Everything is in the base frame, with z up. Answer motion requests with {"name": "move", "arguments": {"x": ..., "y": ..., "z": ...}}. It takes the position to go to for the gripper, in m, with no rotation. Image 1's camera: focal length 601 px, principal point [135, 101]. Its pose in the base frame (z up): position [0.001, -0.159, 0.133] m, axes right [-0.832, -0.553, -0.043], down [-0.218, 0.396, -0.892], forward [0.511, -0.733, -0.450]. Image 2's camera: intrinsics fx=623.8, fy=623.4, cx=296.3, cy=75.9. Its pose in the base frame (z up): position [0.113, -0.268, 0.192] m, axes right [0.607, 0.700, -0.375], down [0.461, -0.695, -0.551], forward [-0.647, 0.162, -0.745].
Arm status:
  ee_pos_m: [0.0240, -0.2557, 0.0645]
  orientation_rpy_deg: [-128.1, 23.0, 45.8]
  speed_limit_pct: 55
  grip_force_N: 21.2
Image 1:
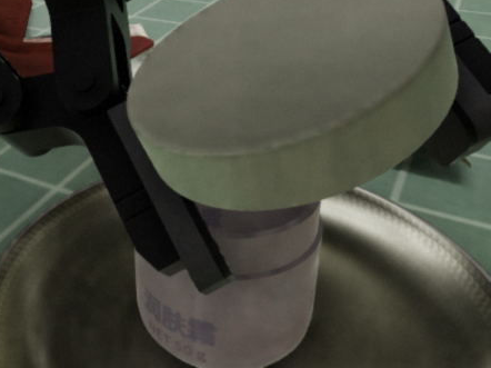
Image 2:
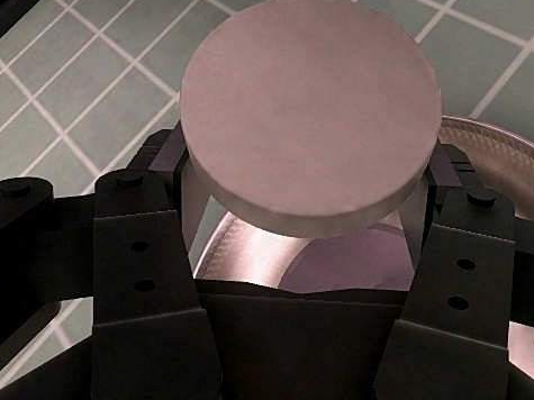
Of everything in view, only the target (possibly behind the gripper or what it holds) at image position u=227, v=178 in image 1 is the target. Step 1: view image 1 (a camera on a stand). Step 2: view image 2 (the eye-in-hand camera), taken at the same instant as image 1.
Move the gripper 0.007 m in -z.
{"name": "move", "arguments": {"x": 0.0240, "y": -0.2557, "z": 0.0575}}
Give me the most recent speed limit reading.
55%
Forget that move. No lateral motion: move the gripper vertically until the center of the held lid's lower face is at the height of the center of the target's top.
{"name": "move", "arguments": {"x": 0.0240, "y": -0.2557, "z": 0.0274}}
